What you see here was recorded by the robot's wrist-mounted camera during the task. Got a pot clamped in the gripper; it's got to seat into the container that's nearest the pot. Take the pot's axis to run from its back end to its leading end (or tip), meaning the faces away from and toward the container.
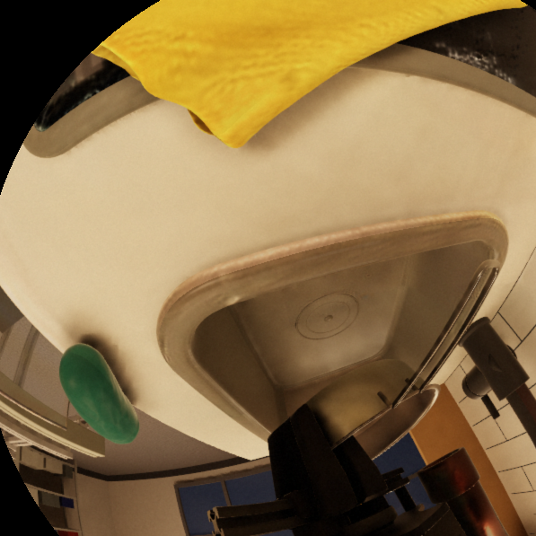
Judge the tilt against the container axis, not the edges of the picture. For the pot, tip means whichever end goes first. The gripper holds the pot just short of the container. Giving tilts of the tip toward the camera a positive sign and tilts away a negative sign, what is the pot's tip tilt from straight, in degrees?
-5°

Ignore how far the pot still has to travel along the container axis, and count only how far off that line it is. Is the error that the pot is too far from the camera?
No

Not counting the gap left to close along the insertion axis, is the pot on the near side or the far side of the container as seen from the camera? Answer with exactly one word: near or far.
near

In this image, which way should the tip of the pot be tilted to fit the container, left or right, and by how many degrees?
Right, 11 degrees

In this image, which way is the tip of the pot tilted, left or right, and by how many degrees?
Left, 11 degrees

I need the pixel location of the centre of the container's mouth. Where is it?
(362, 386)

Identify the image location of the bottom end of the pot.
(347, 408)

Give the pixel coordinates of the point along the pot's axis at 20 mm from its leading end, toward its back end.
(365, 433)

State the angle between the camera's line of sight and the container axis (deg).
71

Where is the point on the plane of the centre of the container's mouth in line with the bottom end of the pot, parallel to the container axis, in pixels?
(338, 386)

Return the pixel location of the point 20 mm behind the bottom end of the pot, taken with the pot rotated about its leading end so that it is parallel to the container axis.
(360, 437)
